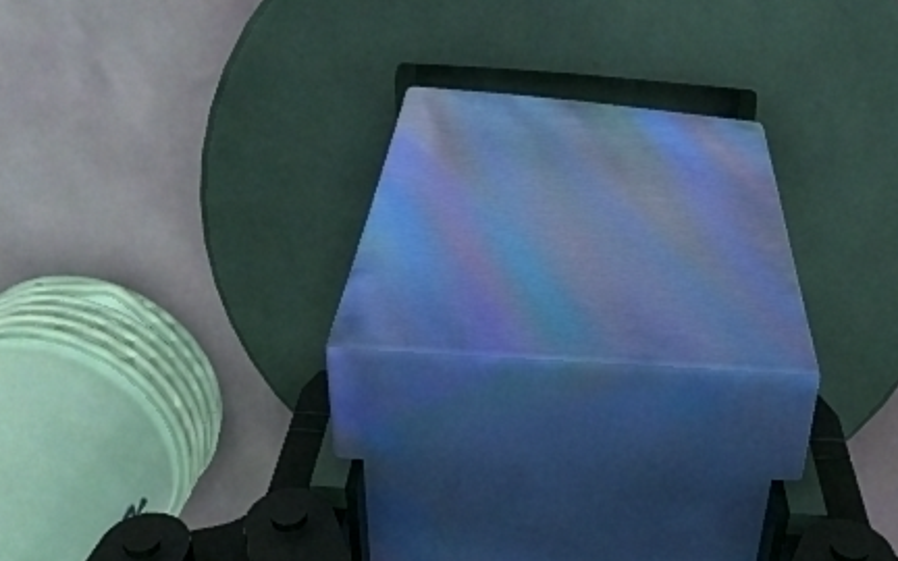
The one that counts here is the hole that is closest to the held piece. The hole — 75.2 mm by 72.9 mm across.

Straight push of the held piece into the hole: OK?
No. Swing the held piece's tail end 5 degrees to the near side, pivoting on its leading end. Twist it 2 degrees counterclockwise, as seen from its tail end. Then push it straight in.

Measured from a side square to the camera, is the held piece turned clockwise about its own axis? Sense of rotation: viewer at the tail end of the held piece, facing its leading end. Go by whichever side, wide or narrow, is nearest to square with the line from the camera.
Yes

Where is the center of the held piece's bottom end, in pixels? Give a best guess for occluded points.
[571, 259]

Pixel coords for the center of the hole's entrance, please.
[568, 244]

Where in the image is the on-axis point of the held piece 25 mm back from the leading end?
[570, 330]

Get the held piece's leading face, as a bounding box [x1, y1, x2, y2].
[401, 83, 774, 409]

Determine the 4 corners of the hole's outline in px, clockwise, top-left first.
[395, 62], [769, 81], [722, 405], [400, 381]

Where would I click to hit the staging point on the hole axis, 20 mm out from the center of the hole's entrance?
[565, 290]

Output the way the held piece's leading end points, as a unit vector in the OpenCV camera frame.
[0.08, -0.54, 0.84]

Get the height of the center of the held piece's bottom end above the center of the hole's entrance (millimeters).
6.4

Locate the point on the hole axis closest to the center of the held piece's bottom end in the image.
[567, 258]

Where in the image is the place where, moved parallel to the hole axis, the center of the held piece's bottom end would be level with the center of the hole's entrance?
[572, 245]
